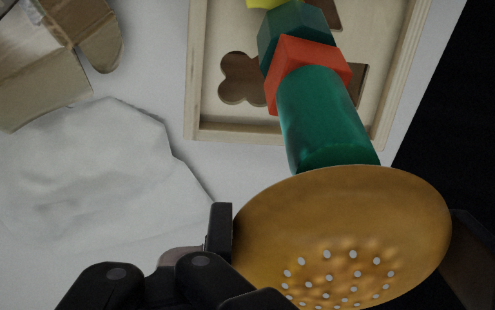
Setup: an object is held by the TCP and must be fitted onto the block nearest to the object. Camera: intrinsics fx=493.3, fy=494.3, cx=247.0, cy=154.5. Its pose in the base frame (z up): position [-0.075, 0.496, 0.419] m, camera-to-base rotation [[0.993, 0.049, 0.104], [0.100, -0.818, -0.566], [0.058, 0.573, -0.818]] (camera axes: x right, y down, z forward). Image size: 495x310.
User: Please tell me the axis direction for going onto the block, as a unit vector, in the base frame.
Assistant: [0.00, 0.00, -1.00]
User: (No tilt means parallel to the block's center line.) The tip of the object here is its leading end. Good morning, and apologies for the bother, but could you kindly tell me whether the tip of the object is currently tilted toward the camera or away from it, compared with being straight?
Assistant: Toward
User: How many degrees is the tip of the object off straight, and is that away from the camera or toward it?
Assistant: 12°, toward the camera
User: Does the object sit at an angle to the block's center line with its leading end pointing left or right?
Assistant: Right
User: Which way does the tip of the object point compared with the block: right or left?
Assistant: Right
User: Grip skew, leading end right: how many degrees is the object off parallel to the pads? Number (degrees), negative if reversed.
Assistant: -4
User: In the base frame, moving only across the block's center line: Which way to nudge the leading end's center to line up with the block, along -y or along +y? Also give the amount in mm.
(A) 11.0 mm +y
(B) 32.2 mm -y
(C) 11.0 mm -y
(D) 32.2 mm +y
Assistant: A
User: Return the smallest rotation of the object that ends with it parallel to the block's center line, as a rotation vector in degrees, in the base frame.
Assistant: [-12, -1, 0]
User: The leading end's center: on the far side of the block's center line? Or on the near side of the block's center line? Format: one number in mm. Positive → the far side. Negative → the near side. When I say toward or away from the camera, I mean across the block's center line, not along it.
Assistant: 9.2
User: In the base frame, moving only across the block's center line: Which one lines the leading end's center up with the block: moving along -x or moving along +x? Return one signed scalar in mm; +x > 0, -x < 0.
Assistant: 2.1
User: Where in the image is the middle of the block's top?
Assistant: (338, 179)
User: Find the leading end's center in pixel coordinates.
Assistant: (334, 233)
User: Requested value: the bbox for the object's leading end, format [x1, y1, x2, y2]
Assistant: [227, 161, 445, 286]
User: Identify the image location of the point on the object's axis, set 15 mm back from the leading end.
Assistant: (343, 274)
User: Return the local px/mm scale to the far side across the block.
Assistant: 2.2
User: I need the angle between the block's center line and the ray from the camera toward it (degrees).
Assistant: 40°
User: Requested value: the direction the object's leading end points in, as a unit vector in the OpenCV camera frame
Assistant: [-0.05, -0.74, 0.68]
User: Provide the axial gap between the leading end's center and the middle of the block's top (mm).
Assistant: 14.9 mm
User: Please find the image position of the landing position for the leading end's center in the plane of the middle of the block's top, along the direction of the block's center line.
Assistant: (326, 204)
